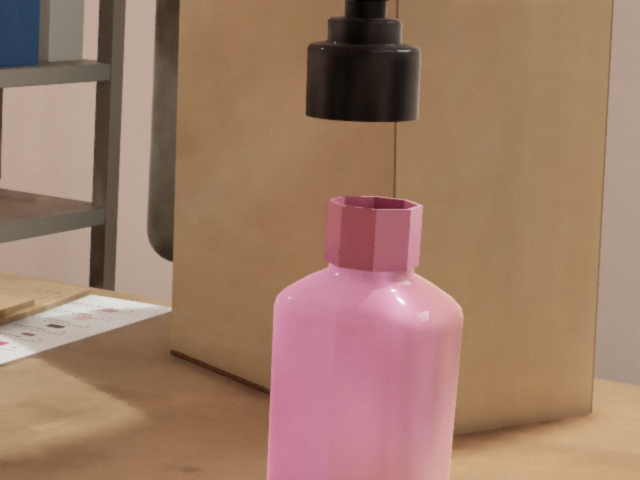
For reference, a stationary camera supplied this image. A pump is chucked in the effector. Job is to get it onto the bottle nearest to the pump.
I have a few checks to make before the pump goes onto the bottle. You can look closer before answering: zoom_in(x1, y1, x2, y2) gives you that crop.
zoom_in(180, 0, 500, 320)
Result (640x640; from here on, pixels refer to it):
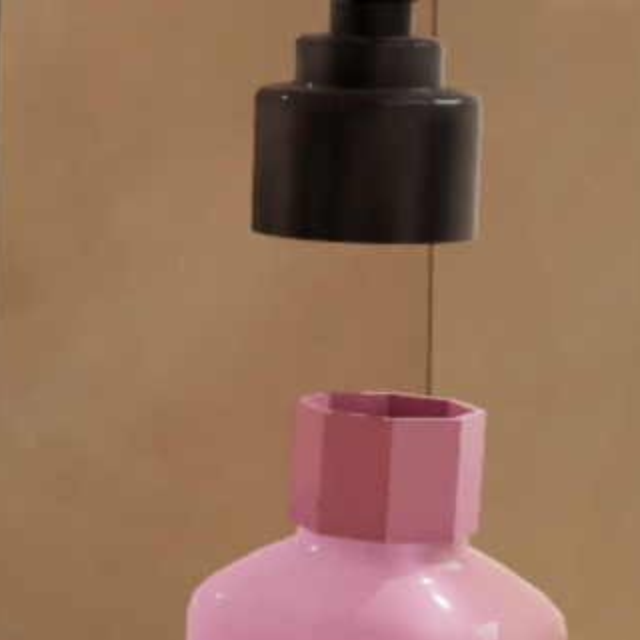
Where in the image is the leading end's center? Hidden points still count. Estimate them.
(363, 232)
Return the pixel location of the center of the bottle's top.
(390, 405)
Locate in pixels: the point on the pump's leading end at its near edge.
(362, 243)
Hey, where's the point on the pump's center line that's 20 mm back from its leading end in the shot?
(368, 103)
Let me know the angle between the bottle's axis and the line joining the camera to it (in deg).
81.5
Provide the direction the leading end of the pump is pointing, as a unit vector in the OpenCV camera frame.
[-0.03, 0.99, 0.17]
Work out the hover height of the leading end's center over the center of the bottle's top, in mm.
27
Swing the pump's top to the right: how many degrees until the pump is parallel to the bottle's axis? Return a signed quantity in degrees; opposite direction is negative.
1.5
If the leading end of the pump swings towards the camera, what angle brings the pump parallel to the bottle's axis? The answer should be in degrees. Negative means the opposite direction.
-0.2
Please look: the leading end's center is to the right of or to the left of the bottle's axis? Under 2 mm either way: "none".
Left
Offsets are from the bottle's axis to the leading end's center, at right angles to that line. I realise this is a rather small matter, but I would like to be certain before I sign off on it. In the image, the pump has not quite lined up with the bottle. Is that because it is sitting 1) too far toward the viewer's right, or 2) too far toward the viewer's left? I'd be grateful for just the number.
2
